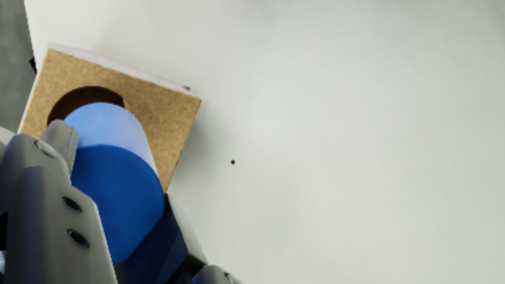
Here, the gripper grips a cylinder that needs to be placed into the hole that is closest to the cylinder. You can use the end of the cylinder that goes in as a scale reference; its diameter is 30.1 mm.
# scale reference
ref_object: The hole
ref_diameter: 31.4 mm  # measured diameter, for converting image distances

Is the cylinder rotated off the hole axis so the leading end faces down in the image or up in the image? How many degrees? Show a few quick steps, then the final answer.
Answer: Leading end at (100, 147)
50 mm back along its center line: (101, 196)
If it were straight, that would be at (118, 194)
The difference has a component of 1.9 px down in the image
At about 3.91 px/mm, that's 1.9 / 3.91 = 0.5 mm
Its back end leans asin(0.5 / 50) = 1° that way, so its leading end points up in the image
Answer: 1° up
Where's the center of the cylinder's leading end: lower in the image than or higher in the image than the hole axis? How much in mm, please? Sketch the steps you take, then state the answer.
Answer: Leading end at (100, 147), hole at (91, 129)
Gap along the axis ≈ 15.6 mm
Pushed straight in, it lands at (96, 136)
Its miss has a component of 7.2 px down in the image
Scale that way ≈ 2.78 px/mm
Offset = 7.2 / 2.78 = 2.6 mm
Answer: 2.6 mm lower
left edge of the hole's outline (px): (46, 129)
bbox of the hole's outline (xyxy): [46, 85, 136, 172]
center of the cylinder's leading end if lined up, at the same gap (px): (94, 139)
